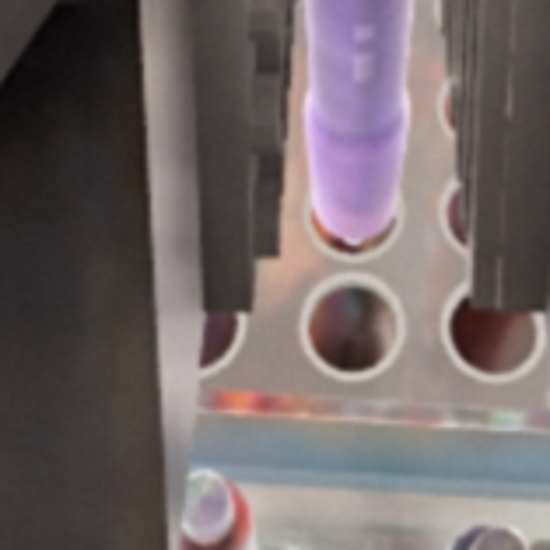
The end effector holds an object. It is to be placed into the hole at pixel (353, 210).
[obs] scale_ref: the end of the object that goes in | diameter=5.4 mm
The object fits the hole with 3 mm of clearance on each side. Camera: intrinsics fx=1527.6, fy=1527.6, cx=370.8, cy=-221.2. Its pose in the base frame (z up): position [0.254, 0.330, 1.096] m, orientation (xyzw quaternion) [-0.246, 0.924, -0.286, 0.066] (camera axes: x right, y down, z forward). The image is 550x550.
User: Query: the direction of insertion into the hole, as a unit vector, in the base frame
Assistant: [0.00, 0.00, -1.00]

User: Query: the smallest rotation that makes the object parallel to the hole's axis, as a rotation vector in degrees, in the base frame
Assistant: [0, 0, 0]

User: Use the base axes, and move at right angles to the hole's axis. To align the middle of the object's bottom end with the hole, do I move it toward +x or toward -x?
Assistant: +x

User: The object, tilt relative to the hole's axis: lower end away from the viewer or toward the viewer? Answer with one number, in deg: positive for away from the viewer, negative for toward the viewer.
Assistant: 0

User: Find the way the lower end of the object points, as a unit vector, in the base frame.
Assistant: [0.00, 0.00, -1.00]

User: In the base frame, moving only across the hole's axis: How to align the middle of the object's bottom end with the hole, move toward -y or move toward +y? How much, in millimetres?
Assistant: -y, 5 mm

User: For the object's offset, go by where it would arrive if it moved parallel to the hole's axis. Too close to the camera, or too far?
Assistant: Too close.

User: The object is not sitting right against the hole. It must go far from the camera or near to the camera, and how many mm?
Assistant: Far from the camera, by 5 mm.

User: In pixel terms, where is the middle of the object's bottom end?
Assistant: (354, 239)

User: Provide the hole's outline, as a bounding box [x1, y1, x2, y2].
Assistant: [310, 169, 396, 253]

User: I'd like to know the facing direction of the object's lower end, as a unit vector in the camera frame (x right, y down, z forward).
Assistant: [-0.02, 0.56, 0.83]

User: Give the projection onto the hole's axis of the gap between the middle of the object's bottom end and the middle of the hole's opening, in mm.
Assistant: 5 mm

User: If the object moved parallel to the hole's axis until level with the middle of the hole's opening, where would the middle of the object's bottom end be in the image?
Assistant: (353, 251)

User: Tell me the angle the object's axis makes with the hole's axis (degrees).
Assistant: 0°
